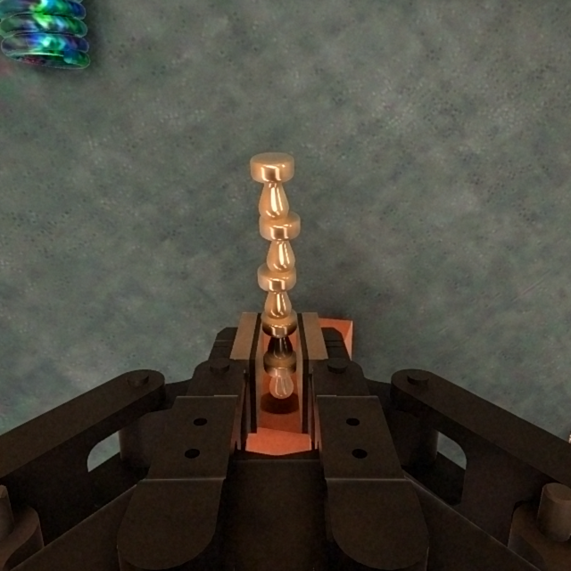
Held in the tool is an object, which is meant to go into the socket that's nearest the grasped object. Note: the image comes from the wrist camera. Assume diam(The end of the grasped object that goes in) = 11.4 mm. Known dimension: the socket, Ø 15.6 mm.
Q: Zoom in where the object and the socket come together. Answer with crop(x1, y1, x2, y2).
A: crop(210, 290, 380, 460)
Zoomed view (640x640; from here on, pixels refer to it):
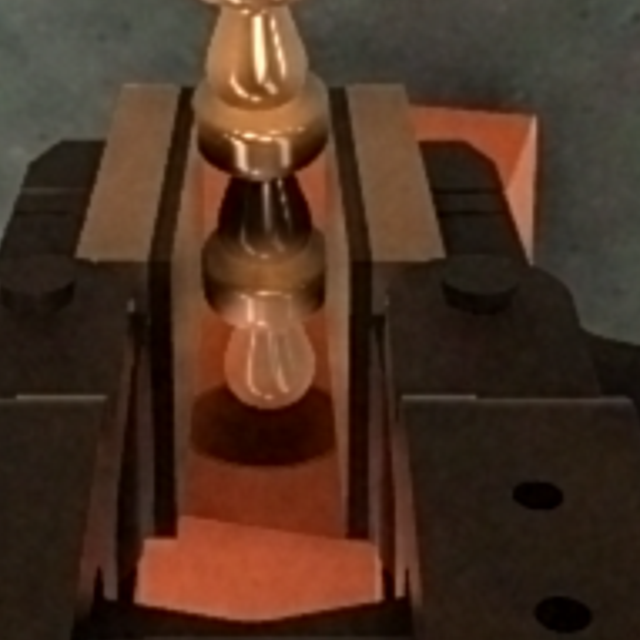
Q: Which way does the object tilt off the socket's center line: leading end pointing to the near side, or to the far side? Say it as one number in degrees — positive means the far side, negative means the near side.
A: 14.2
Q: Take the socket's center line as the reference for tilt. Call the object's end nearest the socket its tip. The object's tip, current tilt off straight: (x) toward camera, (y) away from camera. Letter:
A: y
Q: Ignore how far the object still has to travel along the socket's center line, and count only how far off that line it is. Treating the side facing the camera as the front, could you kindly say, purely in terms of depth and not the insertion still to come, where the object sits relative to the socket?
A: In front of it
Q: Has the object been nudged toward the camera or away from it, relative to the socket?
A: Toward it
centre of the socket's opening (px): (266, 421)
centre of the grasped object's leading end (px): (270, 386)
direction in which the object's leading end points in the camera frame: [0.02, 0.85, 0.52]
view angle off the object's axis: 46.1 degrees
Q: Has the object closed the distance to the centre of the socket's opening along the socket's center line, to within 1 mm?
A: no
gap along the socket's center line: 0.006 m
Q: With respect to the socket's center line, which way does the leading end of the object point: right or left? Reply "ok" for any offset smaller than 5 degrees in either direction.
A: ok
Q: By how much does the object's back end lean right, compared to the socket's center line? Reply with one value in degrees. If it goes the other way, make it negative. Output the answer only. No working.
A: -1.2
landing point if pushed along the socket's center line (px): (270, 442)
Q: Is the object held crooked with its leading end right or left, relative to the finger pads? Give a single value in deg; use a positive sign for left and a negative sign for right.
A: -1.3
